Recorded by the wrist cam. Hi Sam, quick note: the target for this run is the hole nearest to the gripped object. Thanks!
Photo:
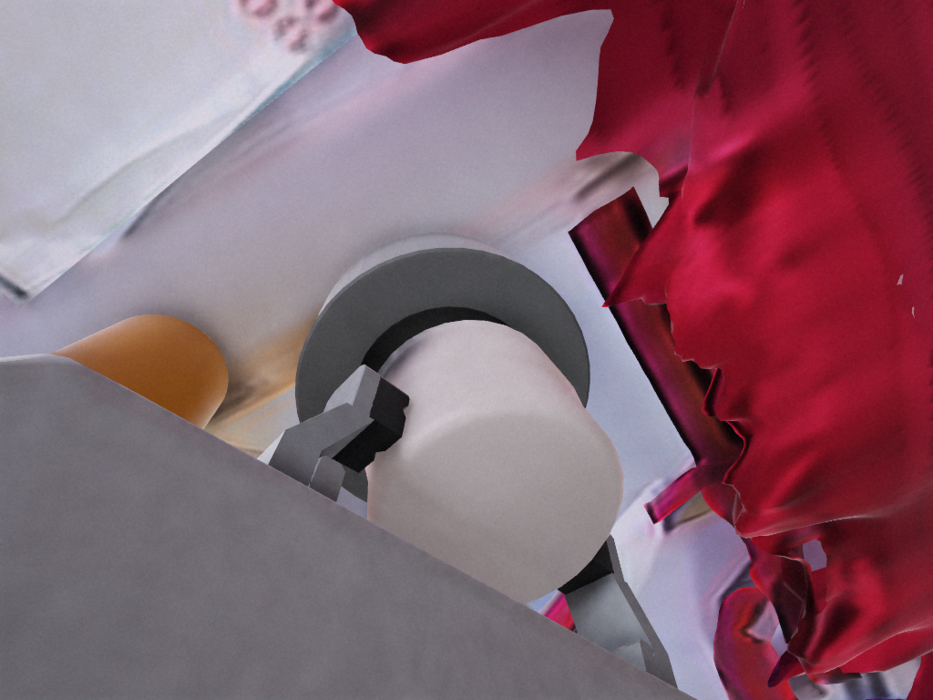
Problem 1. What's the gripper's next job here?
Tilt the gripped object's back end 2° toward the camera, pivoting on its leading end. Move the gripped object 4.4 mm left and 1.1 mm away from the camera. Then push it straight in.
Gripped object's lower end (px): [466, 414]
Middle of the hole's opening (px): [449, 397]
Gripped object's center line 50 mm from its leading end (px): [498, 507]
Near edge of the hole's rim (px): [423, 310]
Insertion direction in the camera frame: [-0.15, -0.34, 0.93]
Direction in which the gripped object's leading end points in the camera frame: [-0.17, -0.37, 0.91]
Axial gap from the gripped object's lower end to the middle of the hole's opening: 19.2 mm
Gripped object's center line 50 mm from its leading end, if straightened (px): [494, 503]
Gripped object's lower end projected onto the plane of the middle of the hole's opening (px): [459, 392]
